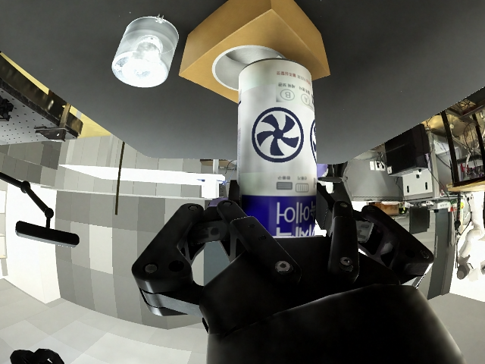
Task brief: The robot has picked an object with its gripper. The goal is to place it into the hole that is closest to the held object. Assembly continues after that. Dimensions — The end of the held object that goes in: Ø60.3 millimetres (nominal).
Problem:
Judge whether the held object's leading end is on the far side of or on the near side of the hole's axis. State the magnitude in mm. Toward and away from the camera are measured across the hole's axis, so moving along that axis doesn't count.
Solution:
Near side, 1.4 mm
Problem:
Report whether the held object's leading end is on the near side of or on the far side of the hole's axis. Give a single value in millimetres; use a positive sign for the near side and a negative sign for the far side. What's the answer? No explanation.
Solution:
1.4
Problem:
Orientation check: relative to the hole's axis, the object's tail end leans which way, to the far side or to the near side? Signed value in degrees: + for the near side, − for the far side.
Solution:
-7
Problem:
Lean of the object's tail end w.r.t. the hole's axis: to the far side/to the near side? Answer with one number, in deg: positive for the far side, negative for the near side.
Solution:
7
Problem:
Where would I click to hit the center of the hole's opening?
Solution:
(251, 72)
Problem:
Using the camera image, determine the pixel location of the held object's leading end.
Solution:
(274, 76)
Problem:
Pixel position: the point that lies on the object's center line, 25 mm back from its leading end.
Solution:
(275, 102)
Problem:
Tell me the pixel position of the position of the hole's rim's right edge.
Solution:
(288, 72)
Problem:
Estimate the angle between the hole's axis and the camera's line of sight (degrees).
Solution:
52 degrees
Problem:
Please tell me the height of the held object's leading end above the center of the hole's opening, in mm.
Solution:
5.9 mm
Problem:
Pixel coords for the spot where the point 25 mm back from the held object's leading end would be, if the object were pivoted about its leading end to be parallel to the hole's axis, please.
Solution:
(276, 101)
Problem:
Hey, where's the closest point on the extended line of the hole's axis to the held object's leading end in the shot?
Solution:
(251, 77)
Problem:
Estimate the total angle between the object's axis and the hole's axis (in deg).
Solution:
7 degrees
